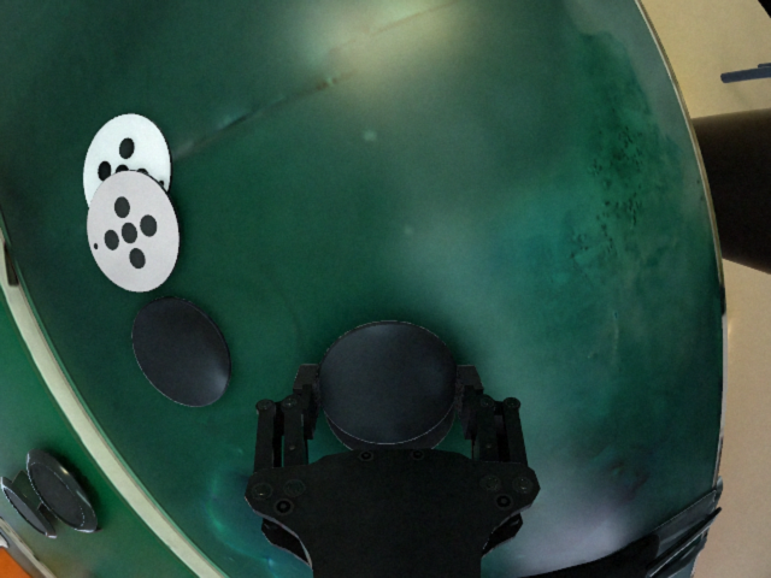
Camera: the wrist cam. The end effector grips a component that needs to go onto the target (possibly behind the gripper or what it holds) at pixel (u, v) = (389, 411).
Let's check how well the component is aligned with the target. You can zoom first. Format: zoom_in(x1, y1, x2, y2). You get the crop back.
zoom_in(220, 140, 590, 510)
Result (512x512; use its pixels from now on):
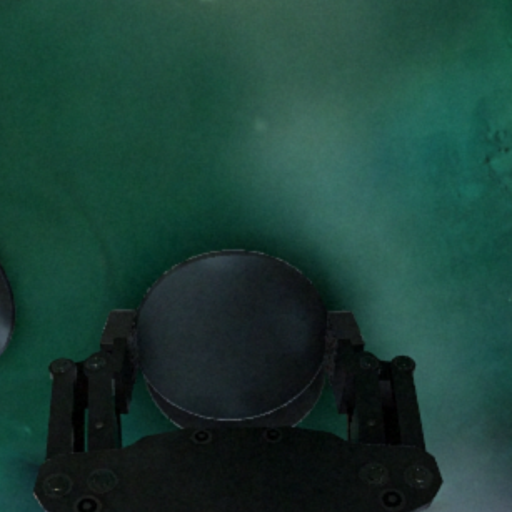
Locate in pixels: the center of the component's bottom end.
[231, 339]
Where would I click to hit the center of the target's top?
[234, 375]
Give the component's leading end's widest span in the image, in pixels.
195 px
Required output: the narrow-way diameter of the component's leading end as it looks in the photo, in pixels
164 px
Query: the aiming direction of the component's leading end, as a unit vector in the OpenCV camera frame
[-0.04, -0.29, 0.96]
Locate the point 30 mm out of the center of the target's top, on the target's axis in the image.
[230, 430]
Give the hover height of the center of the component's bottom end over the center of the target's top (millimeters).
4.5 mm
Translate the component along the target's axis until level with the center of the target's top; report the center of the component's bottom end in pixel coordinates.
[232, 333]
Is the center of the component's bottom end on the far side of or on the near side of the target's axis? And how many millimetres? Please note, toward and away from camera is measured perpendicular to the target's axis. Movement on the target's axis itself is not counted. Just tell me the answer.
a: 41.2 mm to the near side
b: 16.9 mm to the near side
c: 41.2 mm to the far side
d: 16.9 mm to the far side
b
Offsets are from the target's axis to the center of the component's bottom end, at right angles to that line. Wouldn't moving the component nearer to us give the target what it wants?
No
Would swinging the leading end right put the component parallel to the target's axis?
Yes
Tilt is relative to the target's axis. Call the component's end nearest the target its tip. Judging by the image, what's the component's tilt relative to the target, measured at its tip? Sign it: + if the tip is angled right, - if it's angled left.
-5°
